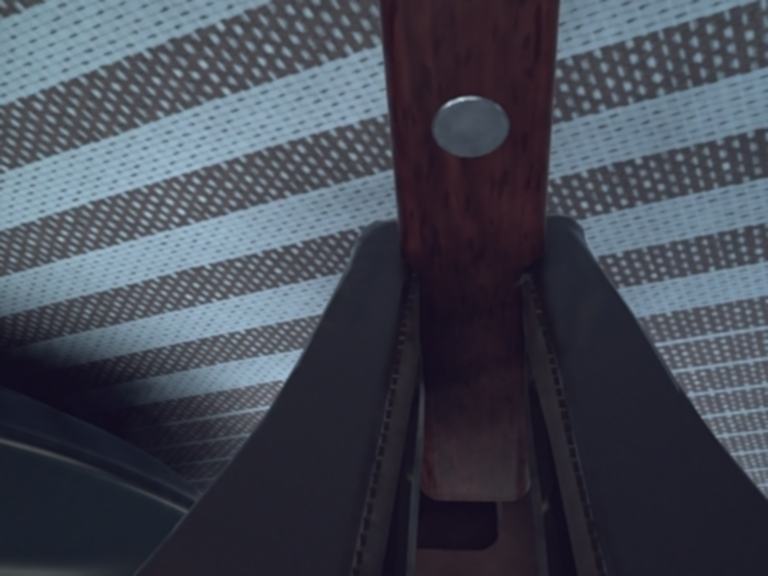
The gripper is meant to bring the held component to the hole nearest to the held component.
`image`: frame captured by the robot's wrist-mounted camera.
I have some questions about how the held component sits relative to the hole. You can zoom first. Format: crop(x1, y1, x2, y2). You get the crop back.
crop(290, 146, 720, 576)
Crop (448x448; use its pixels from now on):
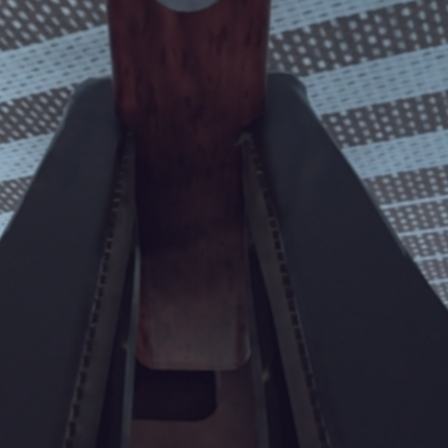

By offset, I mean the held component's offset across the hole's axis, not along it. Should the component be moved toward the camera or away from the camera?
away from the camera

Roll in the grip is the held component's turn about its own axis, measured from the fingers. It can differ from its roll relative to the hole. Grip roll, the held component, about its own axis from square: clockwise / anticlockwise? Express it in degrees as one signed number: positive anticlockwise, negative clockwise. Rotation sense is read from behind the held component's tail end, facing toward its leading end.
0

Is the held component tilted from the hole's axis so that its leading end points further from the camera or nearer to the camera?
nearer

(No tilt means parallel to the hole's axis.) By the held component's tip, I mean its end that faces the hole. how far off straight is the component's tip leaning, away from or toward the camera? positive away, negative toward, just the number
-8°

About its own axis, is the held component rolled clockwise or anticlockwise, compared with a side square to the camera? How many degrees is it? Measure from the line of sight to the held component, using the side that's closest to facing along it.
0°
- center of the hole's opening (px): (148, 359)
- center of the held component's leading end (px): (191, 337)
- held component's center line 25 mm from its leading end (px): (190, 225)
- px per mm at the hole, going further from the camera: 6.9
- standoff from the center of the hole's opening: 10.5 mm
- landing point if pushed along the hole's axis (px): (191, 364)
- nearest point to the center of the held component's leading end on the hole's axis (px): (144, 332)
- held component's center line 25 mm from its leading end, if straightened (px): (192, 253)
